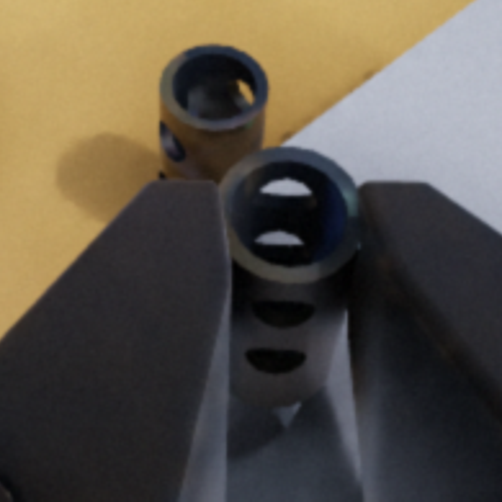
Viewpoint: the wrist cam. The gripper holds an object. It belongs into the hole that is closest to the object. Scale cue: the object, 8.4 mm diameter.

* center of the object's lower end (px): (269, 346)
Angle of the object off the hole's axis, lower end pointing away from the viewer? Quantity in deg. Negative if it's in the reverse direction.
+7
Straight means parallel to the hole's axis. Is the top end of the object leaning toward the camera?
Yes
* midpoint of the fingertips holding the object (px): (266, 269)
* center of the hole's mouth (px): (214, 375)
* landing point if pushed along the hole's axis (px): (268, 355)
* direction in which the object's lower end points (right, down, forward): [-0.01, 0.61, 0.80]
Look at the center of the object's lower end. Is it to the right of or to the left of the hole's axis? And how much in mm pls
right, 3.3 mm
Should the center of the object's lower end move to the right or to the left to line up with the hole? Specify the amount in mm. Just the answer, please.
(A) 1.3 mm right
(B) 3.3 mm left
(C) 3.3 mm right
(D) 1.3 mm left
B
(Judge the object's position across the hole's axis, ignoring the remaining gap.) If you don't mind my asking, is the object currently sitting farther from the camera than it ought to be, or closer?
farther
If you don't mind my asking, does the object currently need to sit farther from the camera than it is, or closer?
closer
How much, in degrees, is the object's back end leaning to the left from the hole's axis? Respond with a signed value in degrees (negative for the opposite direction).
-1
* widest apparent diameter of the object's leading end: 135 px
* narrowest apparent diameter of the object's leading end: 124 px
